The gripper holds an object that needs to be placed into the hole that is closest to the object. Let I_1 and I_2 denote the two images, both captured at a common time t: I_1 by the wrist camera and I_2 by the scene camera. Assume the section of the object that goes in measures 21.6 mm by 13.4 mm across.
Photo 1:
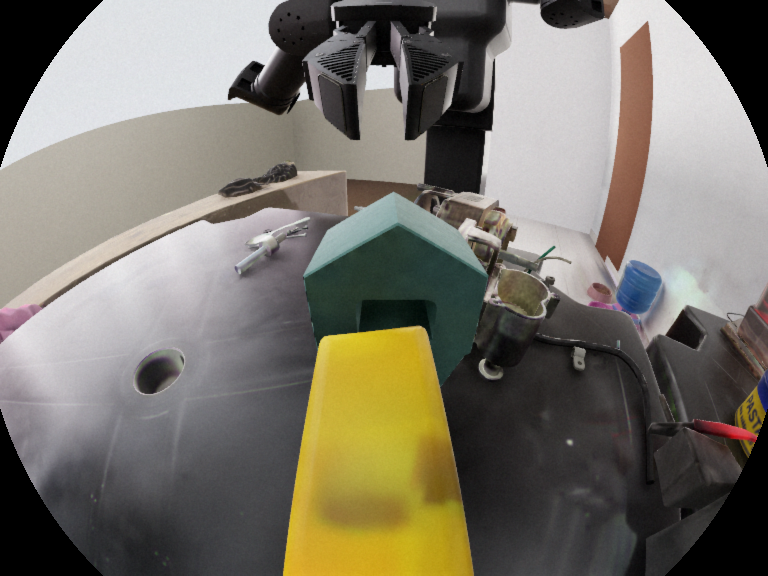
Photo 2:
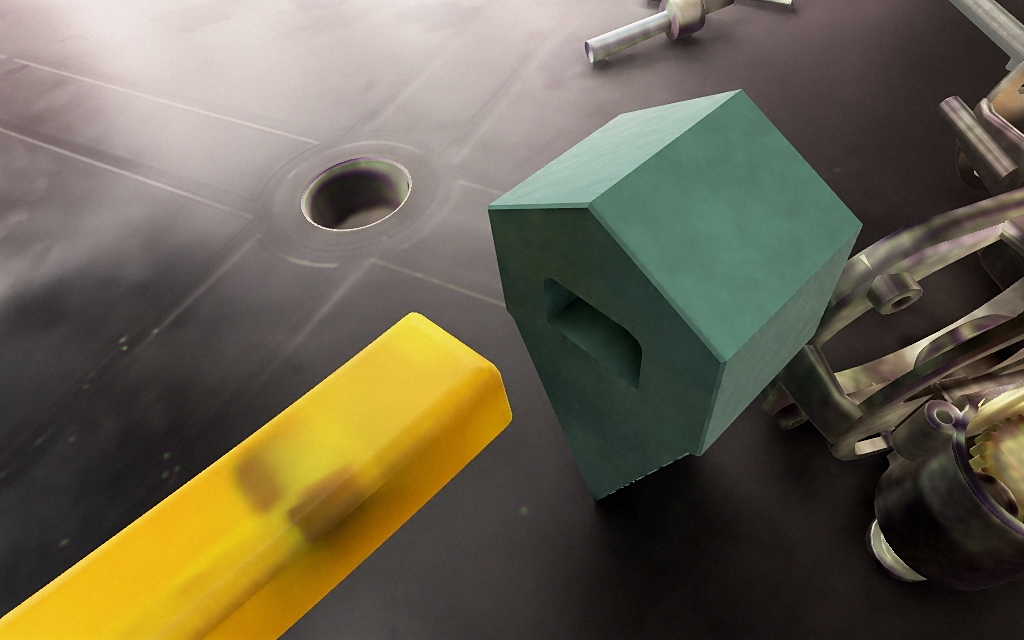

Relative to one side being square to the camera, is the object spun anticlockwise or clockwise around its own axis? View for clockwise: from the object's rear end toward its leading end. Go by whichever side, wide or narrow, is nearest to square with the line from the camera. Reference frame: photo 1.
anticlockwise
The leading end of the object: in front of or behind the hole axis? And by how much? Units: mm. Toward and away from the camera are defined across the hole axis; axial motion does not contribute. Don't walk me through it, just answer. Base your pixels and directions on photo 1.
10.4 mm in front
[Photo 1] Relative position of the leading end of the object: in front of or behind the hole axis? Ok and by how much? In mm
10.4 mm in front
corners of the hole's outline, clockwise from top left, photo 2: (541, 270), (643, 340), (638, 390), (547, 322)
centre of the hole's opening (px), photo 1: (396, 320)
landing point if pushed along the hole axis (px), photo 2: (568, 277)
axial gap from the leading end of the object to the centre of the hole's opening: 22.6 mm
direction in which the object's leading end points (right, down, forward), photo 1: [0.00, -0.51, 0.86]
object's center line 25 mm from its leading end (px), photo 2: (332, 464)
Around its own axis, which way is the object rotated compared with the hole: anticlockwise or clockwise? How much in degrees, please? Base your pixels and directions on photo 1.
6° anticlockwise
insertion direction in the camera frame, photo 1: [0.00, -0.52, 0.85]
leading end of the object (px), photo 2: (467, 358)
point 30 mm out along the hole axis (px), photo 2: (462, 440)
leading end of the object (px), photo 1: (376, 349)
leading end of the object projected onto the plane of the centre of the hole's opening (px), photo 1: (378, 290)
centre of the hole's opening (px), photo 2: (590, 330)
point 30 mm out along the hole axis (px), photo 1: (399, 408)
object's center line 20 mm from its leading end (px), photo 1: (373, 438)
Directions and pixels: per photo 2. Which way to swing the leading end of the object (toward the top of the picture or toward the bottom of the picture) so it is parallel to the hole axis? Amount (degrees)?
0°
